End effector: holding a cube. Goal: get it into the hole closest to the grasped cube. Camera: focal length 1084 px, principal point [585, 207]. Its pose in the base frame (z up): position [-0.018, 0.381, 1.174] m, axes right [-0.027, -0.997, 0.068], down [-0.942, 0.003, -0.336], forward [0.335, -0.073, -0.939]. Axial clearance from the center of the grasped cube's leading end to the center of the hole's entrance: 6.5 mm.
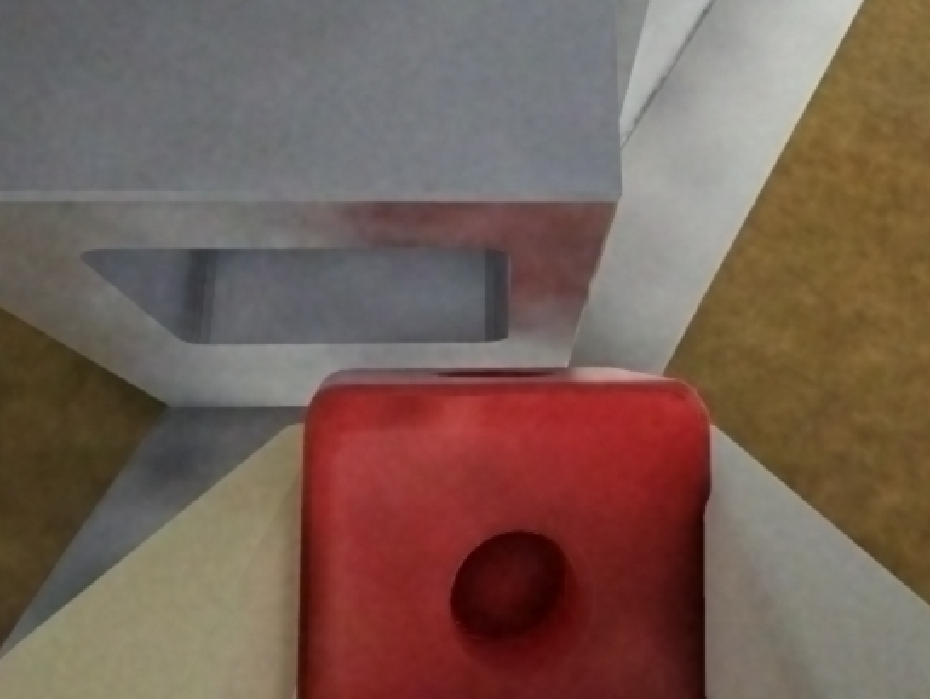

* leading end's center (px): [494, 373]
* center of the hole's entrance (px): [325, 303]
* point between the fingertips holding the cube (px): [503, 491]
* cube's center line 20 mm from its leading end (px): [492, 583]
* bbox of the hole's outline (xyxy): [67, 247, 512, 345]
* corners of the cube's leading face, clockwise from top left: [322, 367], [621, 365], [713, 381], [308, 386]
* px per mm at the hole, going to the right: 10.6
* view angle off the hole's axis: 75°
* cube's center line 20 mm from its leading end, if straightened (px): [493, 589]
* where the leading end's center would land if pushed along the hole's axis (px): [494, 309]
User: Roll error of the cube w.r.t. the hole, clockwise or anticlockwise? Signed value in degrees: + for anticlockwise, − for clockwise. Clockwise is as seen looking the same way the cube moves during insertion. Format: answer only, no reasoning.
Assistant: -7
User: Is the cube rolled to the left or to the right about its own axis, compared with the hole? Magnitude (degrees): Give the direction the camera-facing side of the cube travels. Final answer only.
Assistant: 7° right
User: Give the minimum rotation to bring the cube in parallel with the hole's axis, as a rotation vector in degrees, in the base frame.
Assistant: [0, 14, 1]
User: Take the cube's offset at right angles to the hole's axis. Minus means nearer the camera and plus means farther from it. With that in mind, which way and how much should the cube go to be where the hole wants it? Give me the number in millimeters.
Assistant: -1.5 mm
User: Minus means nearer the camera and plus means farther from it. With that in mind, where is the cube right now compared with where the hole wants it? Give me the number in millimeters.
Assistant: +1.5 mm
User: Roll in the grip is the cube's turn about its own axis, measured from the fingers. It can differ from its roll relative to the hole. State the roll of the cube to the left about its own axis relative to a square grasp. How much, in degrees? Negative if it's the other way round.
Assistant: -7
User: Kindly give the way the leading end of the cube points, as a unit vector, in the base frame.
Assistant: [0.97, -0.01, 0.24]
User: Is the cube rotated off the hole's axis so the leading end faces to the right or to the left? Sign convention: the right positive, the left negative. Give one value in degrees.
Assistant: -1
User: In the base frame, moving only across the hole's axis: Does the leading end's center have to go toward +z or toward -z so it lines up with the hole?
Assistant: +z
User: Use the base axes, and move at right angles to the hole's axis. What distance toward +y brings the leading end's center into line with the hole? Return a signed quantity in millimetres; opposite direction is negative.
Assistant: 16.2
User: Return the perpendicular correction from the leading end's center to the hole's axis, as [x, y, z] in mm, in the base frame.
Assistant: [0.0, 16.2, 3.0]
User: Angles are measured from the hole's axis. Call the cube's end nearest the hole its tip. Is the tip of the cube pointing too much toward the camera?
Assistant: Yes
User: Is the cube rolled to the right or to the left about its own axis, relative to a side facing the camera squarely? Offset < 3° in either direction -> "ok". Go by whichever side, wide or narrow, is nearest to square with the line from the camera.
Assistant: right
